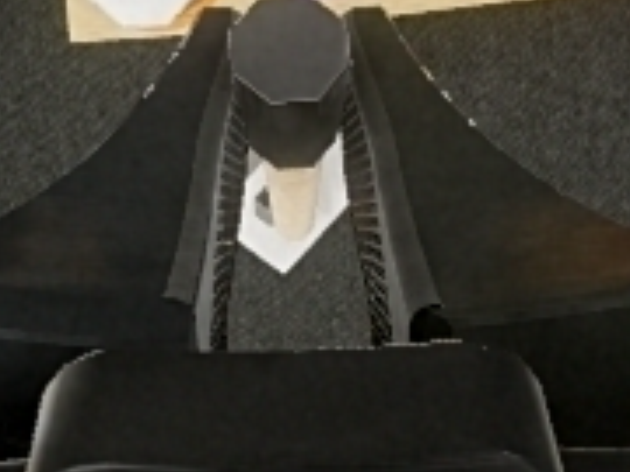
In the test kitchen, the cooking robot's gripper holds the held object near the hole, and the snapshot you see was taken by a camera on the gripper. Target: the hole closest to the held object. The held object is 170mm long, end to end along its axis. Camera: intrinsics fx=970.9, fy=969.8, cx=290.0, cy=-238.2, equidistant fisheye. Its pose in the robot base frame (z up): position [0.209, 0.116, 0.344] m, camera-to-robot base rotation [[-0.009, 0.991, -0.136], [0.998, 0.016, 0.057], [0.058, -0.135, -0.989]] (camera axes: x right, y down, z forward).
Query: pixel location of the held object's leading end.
[294, 223]
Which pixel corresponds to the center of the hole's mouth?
[276, 205]
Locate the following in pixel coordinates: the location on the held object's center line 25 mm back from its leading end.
[294, 212]
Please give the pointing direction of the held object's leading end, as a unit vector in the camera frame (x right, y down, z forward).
[0.01, 0.56, 0.83]
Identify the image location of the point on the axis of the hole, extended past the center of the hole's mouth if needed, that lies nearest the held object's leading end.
[277, 214]
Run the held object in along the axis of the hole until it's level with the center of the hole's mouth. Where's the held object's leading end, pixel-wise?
[292, 214]
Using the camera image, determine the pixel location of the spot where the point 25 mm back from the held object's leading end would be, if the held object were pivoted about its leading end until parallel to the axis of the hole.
[300, 256]
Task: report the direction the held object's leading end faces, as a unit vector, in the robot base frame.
[0.44, 0.06, -0.90]
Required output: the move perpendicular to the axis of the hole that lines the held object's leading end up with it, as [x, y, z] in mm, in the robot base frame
[-2.9, -4.5, 0.0]
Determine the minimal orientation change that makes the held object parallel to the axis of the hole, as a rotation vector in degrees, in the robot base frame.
[-4, 26, 0]
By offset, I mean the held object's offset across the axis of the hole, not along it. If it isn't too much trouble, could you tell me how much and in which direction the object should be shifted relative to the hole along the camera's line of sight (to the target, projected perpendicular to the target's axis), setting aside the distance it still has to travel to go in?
3.6 mm toward the camera
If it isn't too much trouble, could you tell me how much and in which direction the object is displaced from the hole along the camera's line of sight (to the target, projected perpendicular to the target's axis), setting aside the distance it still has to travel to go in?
3.6 mm away from the camera
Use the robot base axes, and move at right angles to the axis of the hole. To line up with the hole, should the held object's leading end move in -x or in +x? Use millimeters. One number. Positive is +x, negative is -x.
-2.9
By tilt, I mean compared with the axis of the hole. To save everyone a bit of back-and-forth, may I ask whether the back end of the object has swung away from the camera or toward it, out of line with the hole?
Toward
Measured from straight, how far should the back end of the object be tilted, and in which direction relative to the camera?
26.3°, away from the camera
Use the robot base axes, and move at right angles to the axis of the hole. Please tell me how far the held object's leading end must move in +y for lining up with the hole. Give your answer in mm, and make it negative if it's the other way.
-4.5
